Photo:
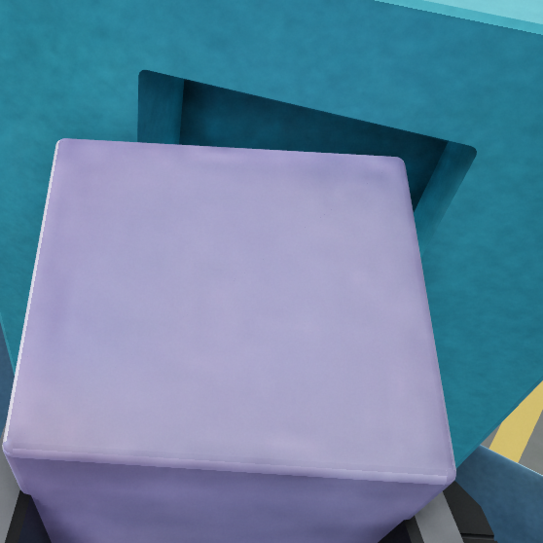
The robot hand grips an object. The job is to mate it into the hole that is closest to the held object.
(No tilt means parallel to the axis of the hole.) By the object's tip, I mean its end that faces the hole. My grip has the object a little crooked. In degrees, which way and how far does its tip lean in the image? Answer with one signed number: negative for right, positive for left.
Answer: 16°
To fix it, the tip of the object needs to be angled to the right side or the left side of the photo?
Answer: It needs to be angled to the right side.
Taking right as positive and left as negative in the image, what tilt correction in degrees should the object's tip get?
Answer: 16°
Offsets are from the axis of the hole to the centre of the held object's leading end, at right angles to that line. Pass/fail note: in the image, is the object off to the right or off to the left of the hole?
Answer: Off to the left
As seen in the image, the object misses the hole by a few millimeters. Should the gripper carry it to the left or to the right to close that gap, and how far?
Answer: To the right, 8.3 mm
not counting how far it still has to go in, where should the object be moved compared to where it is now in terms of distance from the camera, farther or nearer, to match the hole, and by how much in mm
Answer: nearer, 1.4 mm
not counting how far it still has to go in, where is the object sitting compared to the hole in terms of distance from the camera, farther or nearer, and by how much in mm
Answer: farther, 1.4 mm
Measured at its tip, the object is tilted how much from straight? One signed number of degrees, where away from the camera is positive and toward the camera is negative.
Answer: -2°
